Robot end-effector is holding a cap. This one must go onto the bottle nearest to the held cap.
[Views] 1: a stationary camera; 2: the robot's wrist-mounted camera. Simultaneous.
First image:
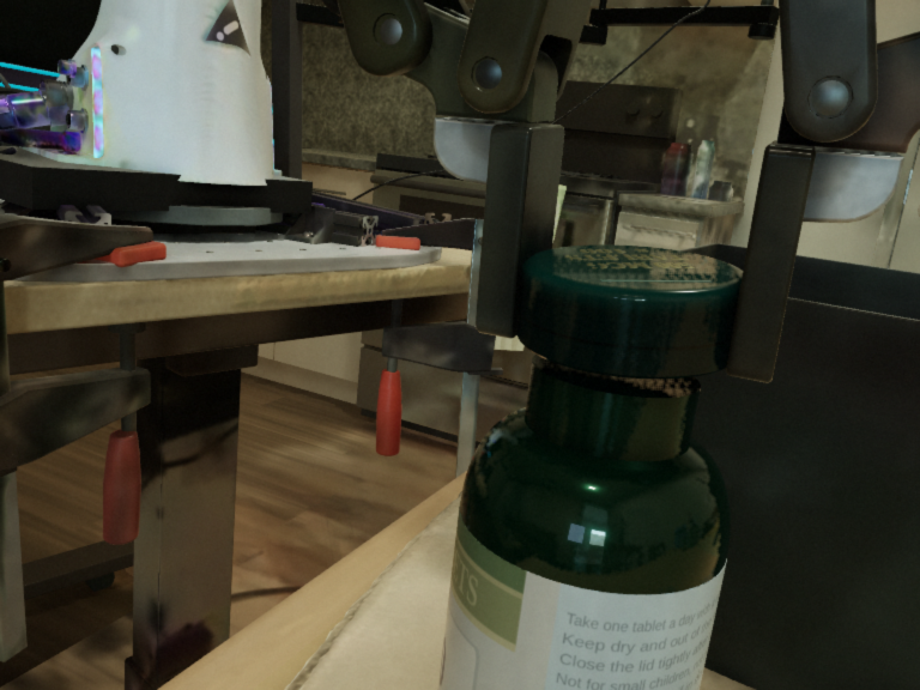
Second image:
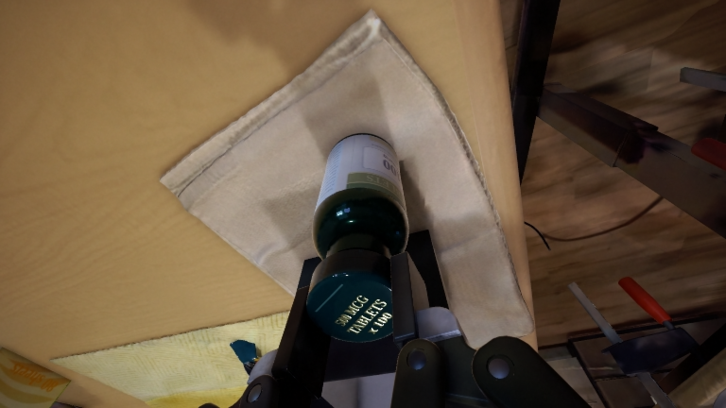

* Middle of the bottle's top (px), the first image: (615, 370)
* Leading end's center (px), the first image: (626, 341)
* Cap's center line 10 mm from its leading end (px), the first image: (631, 287)
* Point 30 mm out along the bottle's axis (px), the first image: (642, 205)
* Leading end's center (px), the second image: (358, 285)
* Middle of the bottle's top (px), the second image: (358, 272)
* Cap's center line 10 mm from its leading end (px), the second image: (357, 303)
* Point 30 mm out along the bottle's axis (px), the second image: (355, 338)
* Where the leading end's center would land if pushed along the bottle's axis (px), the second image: (358, 274)
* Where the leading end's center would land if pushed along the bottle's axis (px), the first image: (621, 369)
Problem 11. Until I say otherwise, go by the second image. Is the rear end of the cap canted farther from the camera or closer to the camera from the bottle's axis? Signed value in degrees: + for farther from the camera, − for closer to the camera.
-7
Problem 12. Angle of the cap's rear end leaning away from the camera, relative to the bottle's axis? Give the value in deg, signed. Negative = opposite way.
-7
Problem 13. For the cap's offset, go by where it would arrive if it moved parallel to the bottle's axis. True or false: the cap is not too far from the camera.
False
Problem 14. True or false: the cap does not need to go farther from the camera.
True
